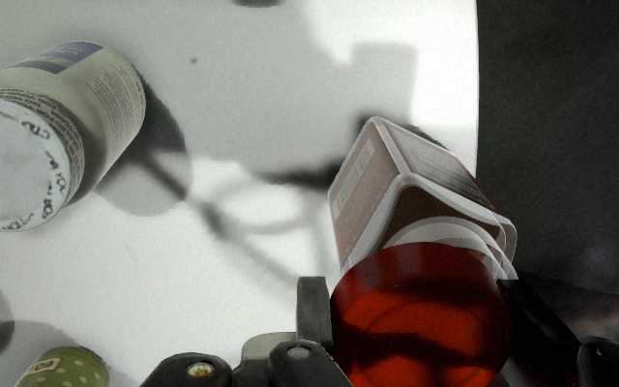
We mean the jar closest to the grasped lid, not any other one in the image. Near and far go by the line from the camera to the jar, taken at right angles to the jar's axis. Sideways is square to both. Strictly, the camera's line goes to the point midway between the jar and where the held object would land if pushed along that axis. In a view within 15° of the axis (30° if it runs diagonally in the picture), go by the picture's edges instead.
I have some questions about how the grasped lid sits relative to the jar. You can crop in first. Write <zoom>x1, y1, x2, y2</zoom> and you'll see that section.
<zoom>220, 7, 600, 387</zoom>
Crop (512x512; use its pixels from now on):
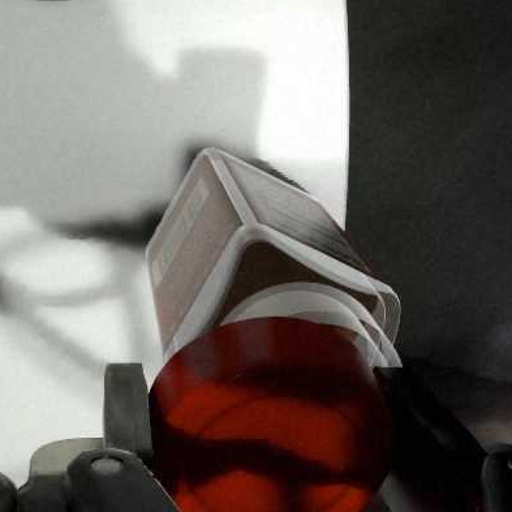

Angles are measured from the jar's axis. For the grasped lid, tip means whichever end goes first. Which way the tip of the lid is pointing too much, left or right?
It points too much to the right.

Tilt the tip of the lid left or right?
Left

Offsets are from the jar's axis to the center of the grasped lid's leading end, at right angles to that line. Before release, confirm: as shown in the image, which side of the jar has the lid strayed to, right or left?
Left

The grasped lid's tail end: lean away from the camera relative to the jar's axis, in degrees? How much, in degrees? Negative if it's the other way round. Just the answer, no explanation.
9

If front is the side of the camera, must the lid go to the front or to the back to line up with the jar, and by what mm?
To the back, 6 mm.

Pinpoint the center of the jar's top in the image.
[311, 398]

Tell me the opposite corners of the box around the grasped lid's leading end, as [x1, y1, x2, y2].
[144, 315, 376, 494]

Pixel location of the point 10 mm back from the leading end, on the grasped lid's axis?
[269, 447]

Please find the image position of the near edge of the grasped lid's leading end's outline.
[221, 324]

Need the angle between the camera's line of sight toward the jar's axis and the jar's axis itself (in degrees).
33

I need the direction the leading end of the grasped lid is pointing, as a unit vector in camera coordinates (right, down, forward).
[-0.03, -0.50, 0.86]

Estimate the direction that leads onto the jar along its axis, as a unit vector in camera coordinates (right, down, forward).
[-0.03, -0.35, 0.94]

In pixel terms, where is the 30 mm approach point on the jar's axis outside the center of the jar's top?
[353, 489]

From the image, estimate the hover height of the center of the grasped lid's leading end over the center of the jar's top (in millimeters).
8

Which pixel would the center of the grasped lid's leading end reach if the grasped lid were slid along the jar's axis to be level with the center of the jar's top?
[253, 391]

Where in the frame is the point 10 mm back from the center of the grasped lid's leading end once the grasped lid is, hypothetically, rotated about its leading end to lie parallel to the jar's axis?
[270, 440]
